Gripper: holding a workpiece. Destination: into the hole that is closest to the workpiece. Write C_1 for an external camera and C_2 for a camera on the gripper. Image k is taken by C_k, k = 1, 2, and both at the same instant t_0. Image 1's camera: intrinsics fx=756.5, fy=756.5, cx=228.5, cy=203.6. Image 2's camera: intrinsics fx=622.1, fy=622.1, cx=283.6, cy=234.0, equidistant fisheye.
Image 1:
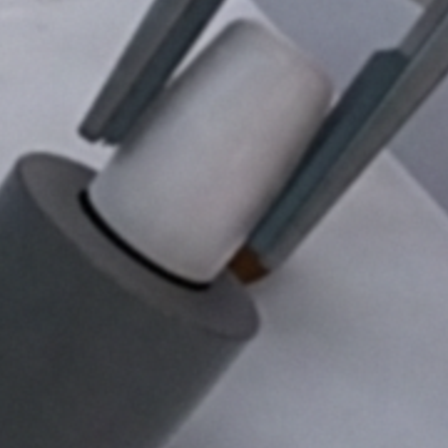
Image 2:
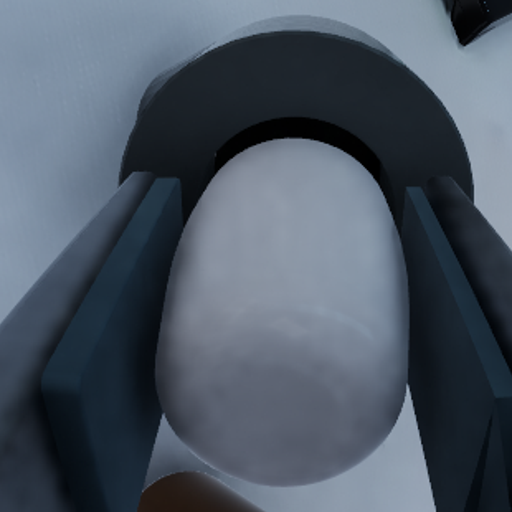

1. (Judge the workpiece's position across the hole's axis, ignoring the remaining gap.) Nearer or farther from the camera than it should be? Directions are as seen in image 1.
farther
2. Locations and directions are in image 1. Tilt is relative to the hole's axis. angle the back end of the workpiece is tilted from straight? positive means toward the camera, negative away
+2°
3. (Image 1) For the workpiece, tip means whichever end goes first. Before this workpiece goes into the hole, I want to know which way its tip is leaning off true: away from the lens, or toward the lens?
Away from the lens
